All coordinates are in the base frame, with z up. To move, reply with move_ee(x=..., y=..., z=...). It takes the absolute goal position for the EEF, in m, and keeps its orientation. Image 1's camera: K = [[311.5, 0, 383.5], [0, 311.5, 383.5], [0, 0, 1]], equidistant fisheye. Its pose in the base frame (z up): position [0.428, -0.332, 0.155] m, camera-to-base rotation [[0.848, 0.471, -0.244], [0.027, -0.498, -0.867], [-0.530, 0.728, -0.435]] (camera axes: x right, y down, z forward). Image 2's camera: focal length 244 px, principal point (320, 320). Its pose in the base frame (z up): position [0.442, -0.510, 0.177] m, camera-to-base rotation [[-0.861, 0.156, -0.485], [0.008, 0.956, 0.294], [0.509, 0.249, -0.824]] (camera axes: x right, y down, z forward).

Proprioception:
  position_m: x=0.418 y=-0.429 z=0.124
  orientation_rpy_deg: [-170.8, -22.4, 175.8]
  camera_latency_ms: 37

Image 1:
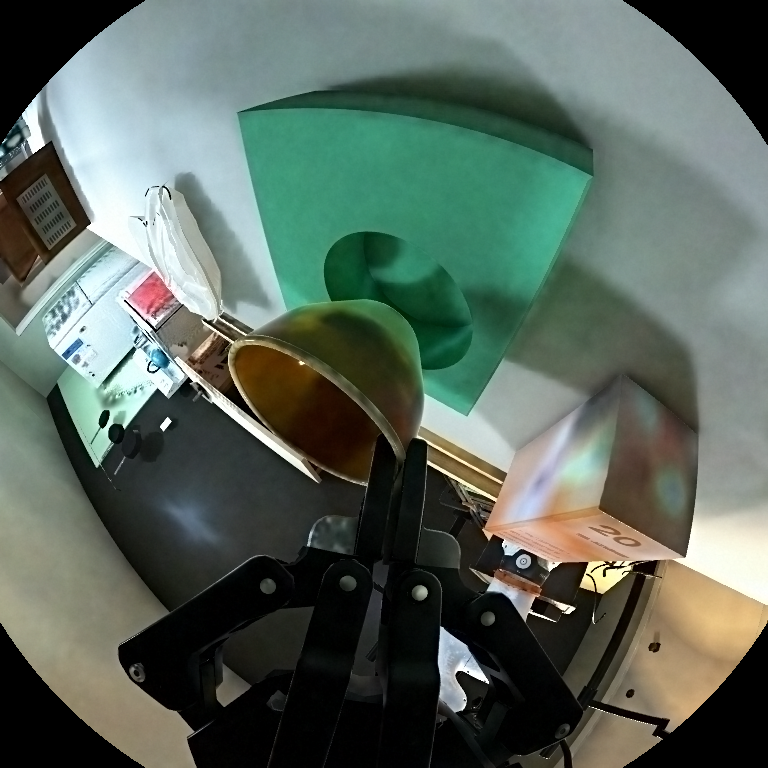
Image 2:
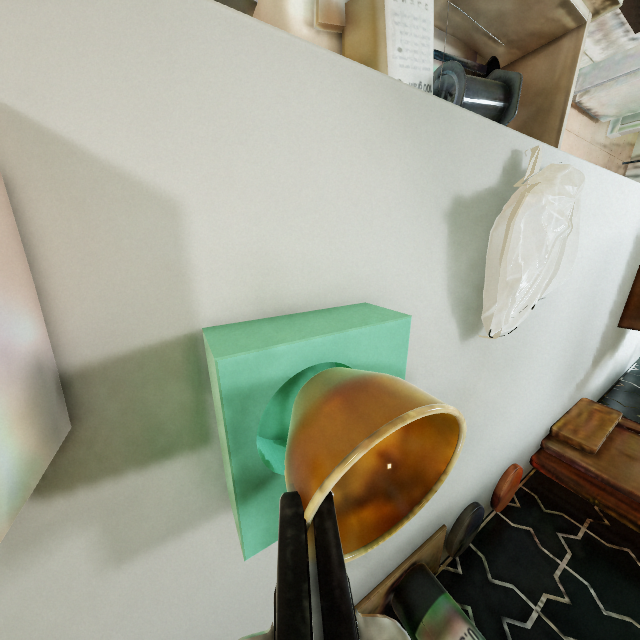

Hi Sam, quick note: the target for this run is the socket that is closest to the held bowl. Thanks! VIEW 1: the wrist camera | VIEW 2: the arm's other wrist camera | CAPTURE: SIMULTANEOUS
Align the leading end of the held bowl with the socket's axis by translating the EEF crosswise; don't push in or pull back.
move_ee(x=0.421, y=-0.414, z=0.124)
